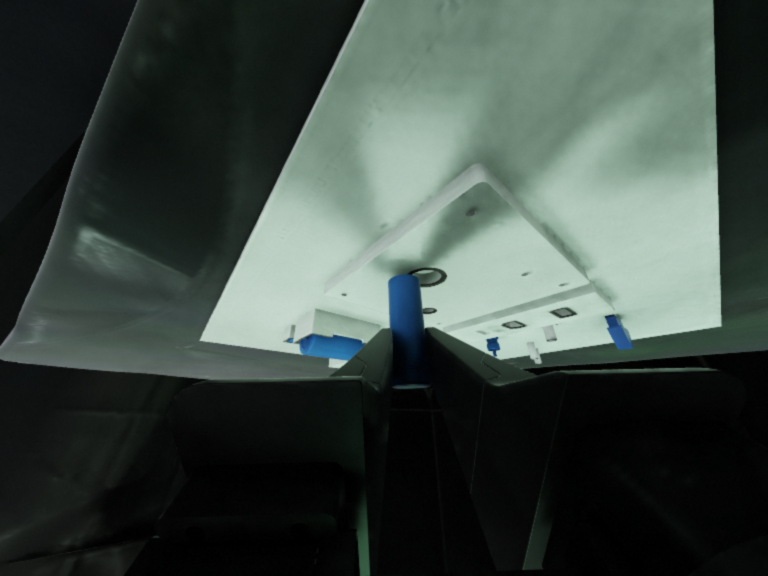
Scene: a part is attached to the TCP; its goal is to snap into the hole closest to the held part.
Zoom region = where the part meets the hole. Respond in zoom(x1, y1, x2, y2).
zoom(310, 220, 500, 410)
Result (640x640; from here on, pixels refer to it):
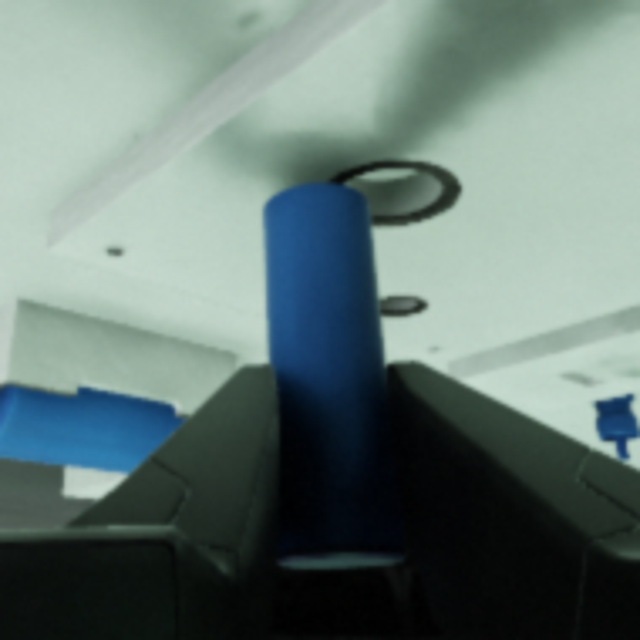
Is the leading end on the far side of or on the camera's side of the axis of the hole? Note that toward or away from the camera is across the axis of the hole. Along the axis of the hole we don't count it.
camera's side
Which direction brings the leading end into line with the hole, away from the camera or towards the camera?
away
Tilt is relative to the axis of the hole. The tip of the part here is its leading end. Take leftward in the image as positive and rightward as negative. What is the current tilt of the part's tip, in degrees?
2°
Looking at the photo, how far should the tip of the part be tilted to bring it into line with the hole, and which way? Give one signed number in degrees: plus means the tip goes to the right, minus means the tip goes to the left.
2°
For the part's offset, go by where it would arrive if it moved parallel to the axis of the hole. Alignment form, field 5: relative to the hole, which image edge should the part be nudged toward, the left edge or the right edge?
Right edge
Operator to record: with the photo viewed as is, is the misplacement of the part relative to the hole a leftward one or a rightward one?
Leftward
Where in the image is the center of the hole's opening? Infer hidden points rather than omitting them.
(389, 196)
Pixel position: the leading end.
(315, 207)
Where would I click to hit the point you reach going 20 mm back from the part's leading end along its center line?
(324, 334)
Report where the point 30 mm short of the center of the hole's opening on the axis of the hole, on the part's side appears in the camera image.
(404, 378)
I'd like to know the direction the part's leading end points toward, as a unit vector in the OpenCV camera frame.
[-0.02, -0.89, 0.45]
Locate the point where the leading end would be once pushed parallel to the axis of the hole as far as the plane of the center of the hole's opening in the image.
(314, 171)
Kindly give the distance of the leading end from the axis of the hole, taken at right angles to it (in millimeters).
14.7
